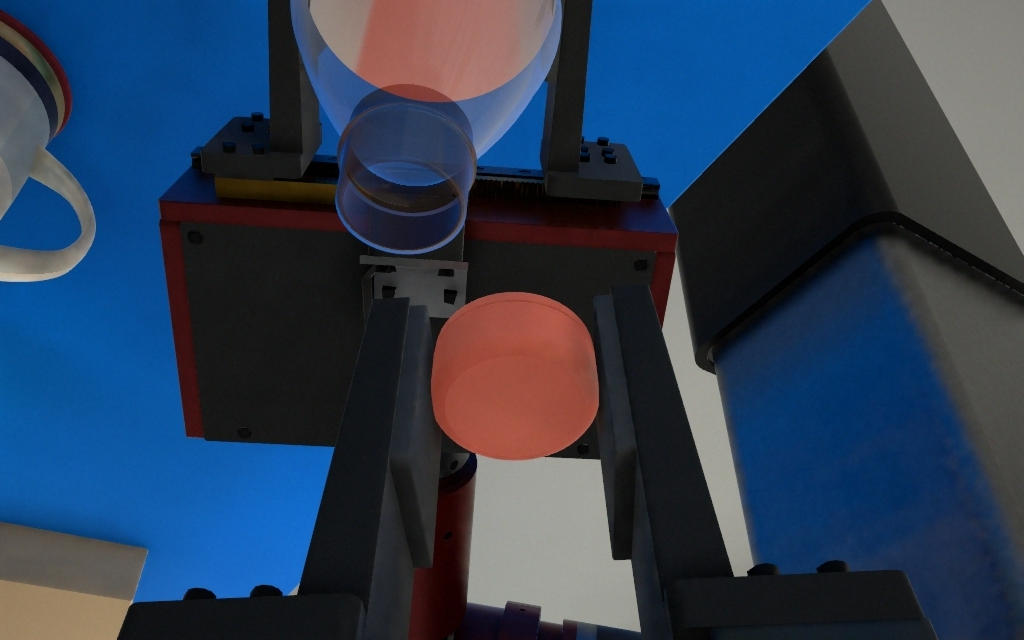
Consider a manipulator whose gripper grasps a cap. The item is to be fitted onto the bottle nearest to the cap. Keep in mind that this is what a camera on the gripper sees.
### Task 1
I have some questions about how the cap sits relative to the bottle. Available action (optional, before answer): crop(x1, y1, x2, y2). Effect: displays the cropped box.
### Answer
crop(260, 20, 740, 500)
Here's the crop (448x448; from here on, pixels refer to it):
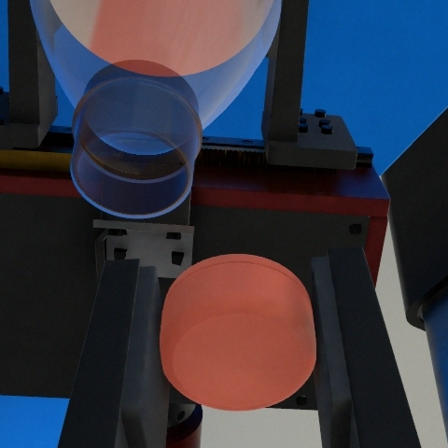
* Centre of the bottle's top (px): (131, 175)
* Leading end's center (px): (237, 310)
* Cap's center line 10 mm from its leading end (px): (237, 344)
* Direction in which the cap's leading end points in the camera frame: [0.00, -0.63, 0.78]
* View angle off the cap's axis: 40.9°
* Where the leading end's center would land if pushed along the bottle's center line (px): (237, 224)
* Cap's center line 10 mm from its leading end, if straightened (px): (237, 351)
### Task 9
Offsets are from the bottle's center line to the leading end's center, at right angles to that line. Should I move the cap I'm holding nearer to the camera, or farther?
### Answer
I should move it nearer.
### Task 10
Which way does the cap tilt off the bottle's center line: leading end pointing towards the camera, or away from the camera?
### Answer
Away
